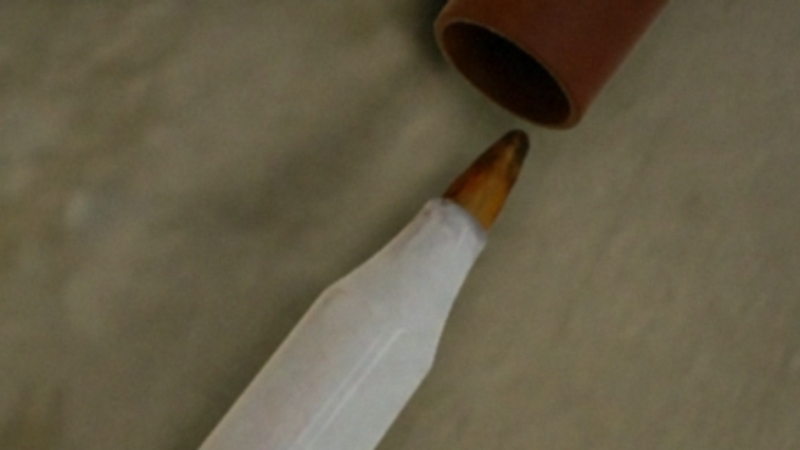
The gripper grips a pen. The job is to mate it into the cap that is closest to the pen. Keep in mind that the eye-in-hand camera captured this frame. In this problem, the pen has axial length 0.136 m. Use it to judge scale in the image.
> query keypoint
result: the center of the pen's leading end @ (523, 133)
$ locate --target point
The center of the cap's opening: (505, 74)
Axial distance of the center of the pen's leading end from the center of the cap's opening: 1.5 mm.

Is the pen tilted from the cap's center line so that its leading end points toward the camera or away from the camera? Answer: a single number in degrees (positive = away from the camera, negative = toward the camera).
+5
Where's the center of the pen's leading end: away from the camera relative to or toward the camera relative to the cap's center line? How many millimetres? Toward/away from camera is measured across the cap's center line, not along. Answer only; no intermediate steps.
2.3 mm away
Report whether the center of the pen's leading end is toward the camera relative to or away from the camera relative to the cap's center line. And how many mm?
2.3 mm away
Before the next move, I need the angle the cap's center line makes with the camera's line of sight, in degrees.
68
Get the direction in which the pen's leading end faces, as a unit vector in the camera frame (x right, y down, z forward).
[0.59, -0.78, 0.23]
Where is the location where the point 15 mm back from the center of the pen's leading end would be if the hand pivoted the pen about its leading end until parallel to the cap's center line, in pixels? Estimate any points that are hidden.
(383, 323)
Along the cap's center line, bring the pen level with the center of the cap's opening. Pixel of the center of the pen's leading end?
(537, 114)
